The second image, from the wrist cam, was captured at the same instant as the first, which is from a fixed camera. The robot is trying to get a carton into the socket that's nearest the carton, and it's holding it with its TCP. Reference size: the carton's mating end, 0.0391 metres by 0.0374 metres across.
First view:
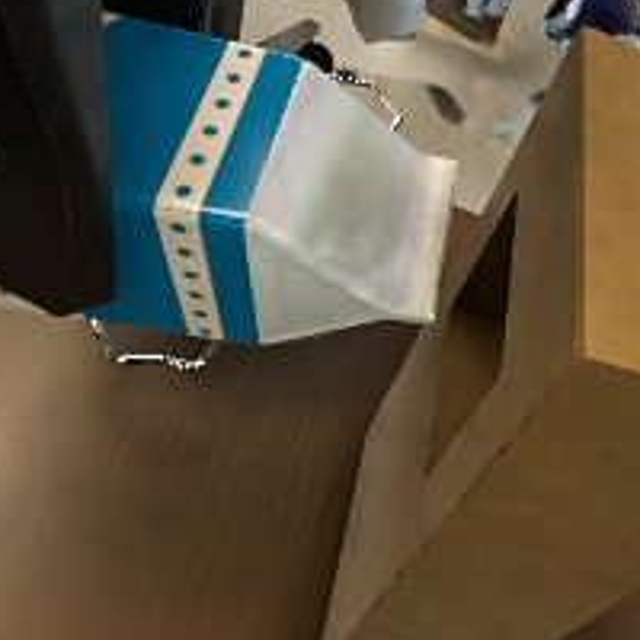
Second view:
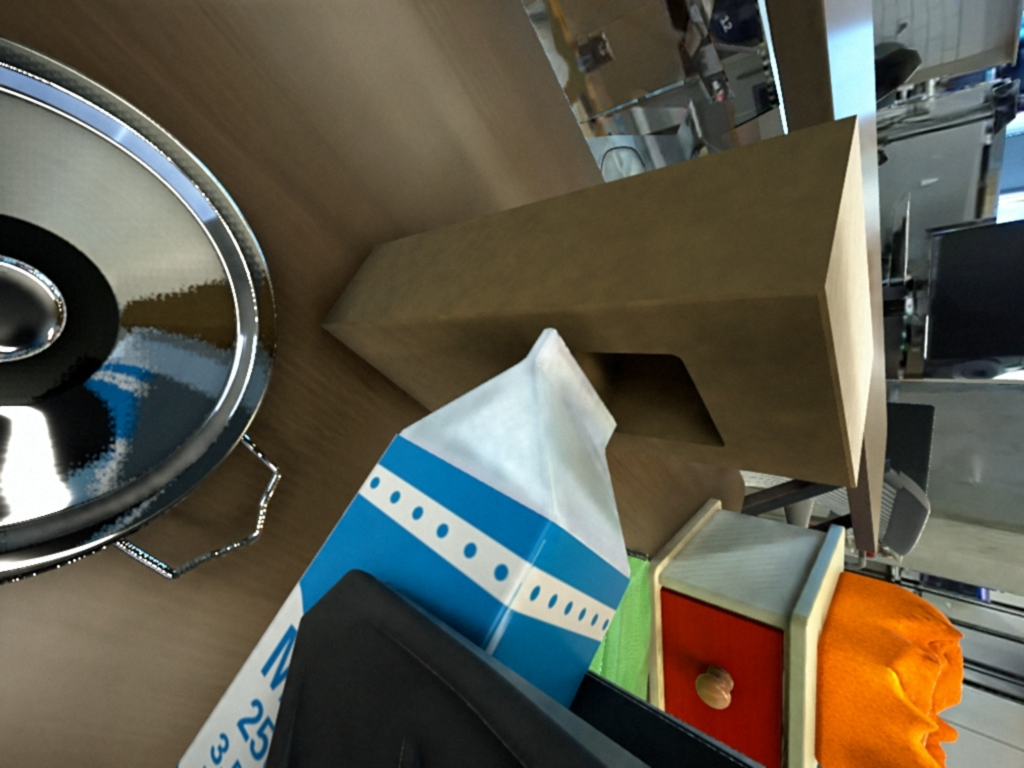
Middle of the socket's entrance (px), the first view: (470, 335)
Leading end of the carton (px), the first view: (448, 238)
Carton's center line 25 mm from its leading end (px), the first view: (313, 212)
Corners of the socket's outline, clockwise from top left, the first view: (518, 184), (502, 373), (422, 486), (449, 310)
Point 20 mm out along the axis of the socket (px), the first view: (358, 303)
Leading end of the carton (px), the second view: (587, 379)
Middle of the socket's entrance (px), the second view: (625, 399)
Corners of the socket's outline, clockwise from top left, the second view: (524, 351), (677, 351), (728, 448), (593, 429)
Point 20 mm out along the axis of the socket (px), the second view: (599, 473)
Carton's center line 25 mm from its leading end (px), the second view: (528, 483)
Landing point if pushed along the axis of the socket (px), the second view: (597, 352)
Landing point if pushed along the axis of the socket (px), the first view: (483, 249)

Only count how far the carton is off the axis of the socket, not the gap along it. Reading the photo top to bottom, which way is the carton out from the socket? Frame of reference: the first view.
Toward the top

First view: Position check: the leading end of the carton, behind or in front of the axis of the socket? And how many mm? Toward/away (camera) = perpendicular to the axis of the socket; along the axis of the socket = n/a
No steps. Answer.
12 mm behind

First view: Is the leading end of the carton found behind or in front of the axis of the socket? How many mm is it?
12 mm behind

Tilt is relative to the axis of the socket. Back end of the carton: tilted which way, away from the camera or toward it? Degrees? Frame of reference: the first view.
Away from the camera, 6°

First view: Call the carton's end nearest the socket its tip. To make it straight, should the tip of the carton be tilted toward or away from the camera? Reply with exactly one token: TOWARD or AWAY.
AWAY

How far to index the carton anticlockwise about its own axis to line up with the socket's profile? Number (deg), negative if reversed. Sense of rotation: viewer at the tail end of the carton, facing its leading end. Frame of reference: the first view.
7

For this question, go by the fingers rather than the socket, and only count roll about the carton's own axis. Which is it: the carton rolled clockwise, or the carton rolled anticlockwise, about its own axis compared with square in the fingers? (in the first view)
Clockwise

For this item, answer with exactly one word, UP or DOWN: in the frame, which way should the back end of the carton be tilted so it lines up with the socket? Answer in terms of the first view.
UP

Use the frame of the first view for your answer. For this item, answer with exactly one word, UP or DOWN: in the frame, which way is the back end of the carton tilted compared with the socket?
DOWN

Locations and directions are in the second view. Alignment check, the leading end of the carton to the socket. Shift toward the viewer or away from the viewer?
Away

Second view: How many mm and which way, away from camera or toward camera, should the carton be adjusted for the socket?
17 mm away from the camera.
